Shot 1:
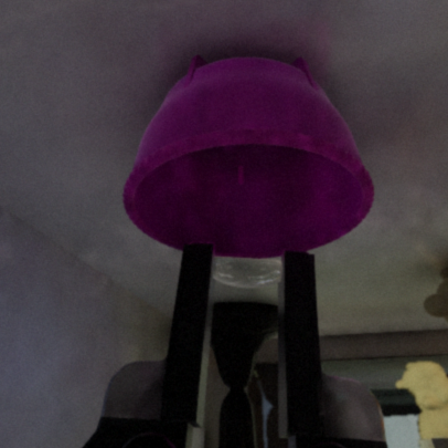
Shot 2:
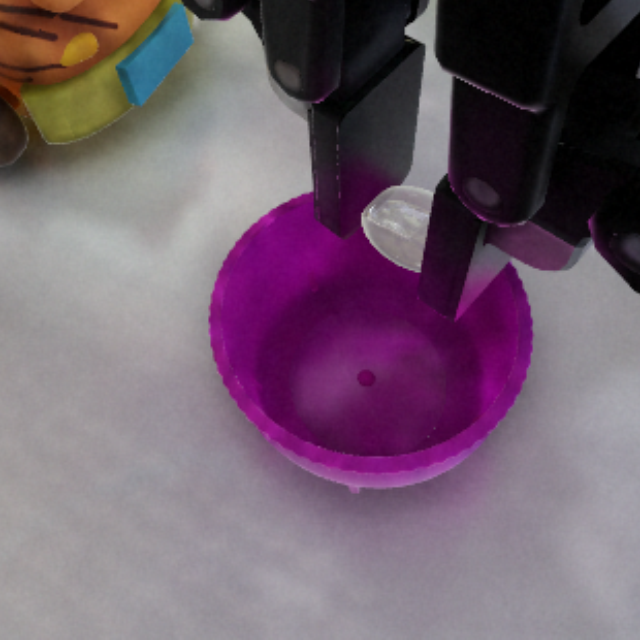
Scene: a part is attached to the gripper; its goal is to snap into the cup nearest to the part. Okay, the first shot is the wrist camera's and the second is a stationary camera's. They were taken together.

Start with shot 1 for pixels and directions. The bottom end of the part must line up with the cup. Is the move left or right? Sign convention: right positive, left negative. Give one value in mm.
0.5
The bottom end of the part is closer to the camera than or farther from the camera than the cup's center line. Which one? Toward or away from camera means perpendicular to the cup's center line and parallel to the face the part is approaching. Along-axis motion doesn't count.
Farther
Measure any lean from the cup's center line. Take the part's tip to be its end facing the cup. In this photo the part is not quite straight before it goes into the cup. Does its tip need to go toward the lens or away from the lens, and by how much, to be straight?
Away from the lens, 22°
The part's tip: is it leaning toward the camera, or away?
toward
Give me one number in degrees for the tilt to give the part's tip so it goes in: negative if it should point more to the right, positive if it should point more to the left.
+4°
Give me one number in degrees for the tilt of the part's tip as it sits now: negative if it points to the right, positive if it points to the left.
-4°
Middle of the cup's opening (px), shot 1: (247, 214)
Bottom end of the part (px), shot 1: (247, 258)
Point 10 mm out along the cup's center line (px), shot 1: (248, 253)
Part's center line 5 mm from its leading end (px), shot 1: (246, 277)
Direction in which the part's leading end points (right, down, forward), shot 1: [0.06, -0.97, 0.25]
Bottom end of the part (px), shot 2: (413, 238)
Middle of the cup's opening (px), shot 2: (362, 305)
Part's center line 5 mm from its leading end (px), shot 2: (421, 218)
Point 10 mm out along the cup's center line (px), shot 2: (360, 278)
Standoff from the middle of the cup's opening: 5.0 mm
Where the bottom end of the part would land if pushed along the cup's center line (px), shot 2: (413, 252)
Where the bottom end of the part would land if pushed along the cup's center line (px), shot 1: (246, 240)
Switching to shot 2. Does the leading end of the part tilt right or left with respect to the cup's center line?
Left
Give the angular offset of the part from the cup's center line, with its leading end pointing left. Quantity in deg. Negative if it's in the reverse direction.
16
